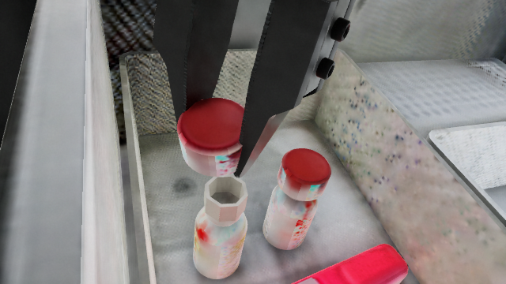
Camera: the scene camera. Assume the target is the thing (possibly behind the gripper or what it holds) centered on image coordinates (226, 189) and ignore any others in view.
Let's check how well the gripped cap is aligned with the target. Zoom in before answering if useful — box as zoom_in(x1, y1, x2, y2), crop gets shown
zoom_in(90, 54, 320, 284)
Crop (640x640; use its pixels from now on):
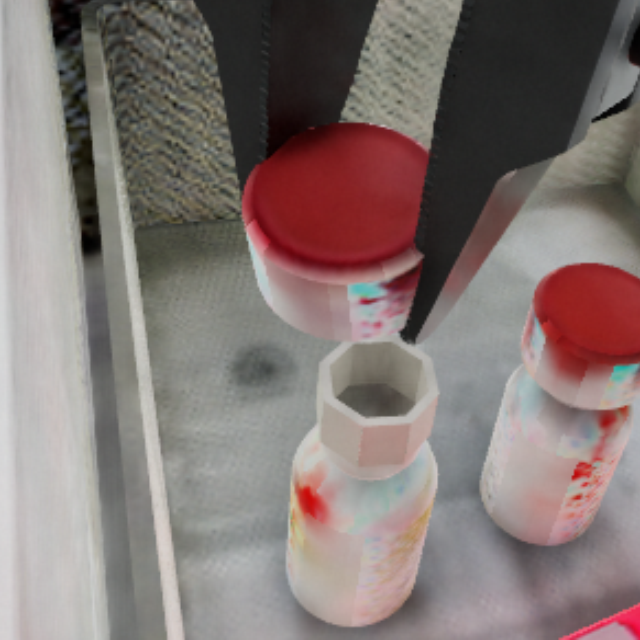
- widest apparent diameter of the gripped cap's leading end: 194 px
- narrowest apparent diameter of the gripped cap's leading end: 155 px
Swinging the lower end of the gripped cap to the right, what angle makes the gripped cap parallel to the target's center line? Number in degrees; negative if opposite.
-6
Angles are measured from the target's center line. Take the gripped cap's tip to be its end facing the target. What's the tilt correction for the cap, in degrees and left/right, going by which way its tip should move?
6° left
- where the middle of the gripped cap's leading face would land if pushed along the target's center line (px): [336, 420]
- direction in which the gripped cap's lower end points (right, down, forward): [-0.03, 0.60, 0.80]
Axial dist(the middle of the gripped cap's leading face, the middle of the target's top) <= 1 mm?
no
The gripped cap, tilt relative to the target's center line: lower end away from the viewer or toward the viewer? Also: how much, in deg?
11° away
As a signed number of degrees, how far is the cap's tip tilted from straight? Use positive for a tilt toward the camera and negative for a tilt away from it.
-11°
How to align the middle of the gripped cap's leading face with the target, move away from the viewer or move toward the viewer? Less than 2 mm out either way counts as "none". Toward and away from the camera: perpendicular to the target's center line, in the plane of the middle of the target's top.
away
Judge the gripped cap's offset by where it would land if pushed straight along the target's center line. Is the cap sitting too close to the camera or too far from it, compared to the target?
Too close
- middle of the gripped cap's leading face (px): [353, 261]
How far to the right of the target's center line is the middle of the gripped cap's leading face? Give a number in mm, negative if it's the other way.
-5
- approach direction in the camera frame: [-0.14, 0.73, 0.67]
